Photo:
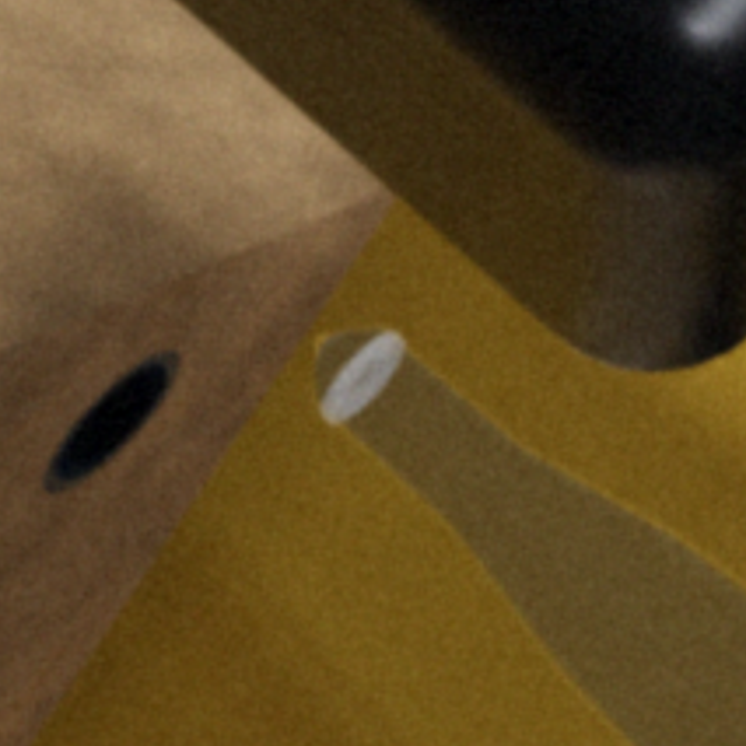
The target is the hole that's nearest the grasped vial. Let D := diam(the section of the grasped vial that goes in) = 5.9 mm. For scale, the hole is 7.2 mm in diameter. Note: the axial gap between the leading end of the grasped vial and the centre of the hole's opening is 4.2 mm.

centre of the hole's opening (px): (112, 422)
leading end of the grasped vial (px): (316, 336)
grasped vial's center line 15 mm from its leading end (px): (552, 545)
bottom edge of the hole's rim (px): (58, 478)
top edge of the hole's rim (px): (165, 365)
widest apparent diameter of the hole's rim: 154 px
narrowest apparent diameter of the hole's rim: 43 px
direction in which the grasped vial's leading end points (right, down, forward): [-0.73, -0.66, 0.19]
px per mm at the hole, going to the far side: 6.0
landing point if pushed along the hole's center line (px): (253, 276)
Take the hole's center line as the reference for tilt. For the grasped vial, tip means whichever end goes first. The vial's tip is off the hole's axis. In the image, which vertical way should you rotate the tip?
Up
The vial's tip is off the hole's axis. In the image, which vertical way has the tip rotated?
Down
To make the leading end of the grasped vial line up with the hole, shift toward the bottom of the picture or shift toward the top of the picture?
down
